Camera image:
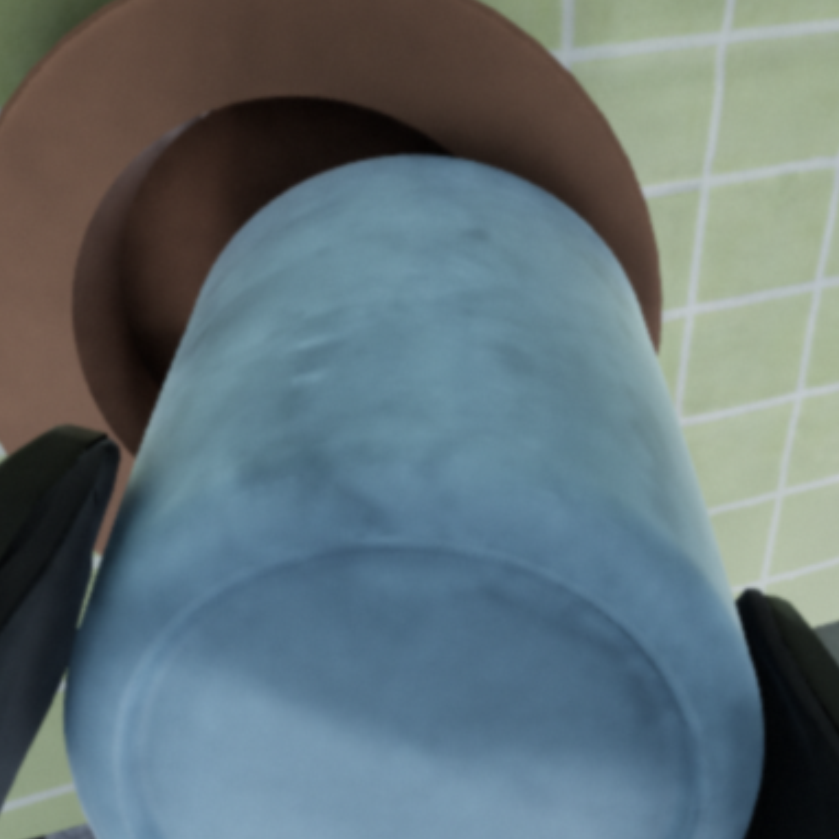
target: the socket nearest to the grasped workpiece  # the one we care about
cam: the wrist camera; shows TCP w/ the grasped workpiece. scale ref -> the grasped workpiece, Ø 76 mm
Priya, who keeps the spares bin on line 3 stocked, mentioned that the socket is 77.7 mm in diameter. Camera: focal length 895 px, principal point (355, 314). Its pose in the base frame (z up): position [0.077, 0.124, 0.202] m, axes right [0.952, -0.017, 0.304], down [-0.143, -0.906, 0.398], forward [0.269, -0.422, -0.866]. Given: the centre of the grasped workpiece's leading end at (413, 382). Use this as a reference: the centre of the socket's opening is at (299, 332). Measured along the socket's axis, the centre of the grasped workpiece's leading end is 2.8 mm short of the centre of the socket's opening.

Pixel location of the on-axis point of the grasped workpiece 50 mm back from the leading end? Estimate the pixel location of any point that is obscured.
(408, 555)
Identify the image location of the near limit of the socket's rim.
(340, 99)
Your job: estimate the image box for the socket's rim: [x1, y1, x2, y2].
[72, 96, 532, 533]
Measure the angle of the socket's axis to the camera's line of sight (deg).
21°
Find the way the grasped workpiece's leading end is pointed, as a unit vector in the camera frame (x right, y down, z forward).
[0.07, -0.32, 0.95]
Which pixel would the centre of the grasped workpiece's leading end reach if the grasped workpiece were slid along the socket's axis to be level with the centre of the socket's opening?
(413, 376)
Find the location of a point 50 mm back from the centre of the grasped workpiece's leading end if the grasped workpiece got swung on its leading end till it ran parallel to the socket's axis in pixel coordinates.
(409, 552)
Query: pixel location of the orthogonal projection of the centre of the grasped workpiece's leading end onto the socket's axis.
(297, 338)
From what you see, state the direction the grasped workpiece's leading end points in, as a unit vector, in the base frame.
[0.37, -0.11, -0.92]
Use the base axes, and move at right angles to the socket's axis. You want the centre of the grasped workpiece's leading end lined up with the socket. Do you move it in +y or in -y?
+y
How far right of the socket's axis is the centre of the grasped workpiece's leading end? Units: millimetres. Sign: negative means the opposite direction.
20
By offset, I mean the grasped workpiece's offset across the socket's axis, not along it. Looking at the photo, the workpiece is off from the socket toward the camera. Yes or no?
No
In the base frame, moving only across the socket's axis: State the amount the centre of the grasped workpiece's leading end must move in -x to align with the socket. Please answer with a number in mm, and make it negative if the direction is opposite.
18
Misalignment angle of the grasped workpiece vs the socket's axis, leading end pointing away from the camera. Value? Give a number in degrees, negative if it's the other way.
0
